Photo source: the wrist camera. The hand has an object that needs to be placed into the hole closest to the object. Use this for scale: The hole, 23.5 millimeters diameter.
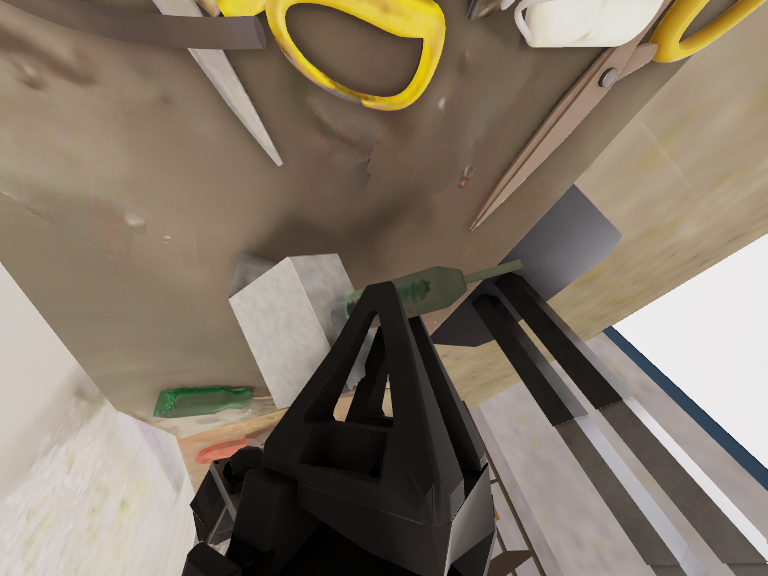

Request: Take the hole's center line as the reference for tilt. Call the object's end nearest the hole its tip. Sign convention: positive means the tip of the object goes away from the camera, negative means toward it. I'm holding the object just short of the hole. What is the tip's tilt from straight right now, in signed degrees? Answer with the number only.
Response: -3
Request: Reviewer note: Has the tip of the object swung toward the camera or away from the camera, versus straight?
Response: The tip has swung 3° toward the camera.
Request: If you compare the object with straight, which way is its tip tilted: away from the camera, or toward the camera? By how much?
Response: Toward the camera, 3 degrees
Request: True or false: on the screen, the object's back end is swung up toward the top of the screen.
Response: False
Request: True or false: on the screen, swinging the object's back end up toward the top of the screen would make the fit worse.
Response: False
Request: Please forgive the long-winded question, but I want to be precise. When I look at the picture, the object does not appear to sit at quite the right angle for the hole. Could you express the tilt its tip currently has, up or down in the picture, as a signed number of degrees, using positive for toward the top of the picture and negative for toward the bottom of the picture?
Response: +7°
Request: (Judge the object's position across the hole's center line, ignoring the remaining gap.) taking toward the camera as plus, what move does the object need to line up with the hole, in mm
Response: +3 mm
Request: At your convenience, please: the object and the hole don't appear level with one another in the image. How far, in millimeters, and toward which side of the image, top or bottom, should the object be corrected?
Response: Toward the bottom, 3 mm
